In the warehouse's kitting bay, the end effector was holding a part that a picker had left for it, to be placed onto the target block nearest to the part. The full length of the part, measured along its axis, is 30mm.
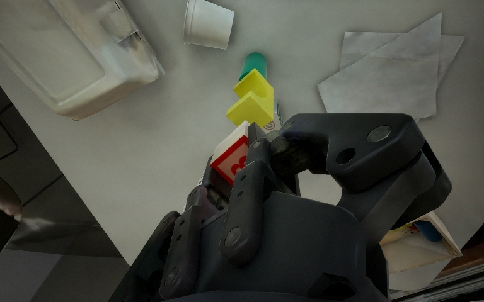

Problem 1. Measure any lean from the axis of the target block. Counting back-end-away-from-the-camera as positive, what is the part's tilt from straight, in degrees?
-16 degrees
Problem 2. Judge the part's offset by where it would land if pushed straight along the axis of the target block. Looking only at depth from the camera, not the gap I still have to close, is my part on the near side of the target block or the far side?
It's on the far side.
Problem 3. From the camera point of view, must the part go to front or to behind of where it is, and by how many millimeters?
To front, 2.0 mm
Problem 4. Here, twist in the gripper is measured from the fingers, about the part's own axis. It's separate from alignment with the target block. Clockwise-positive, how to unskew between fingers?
+3°
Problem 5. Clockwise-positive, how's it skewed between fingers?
-3°
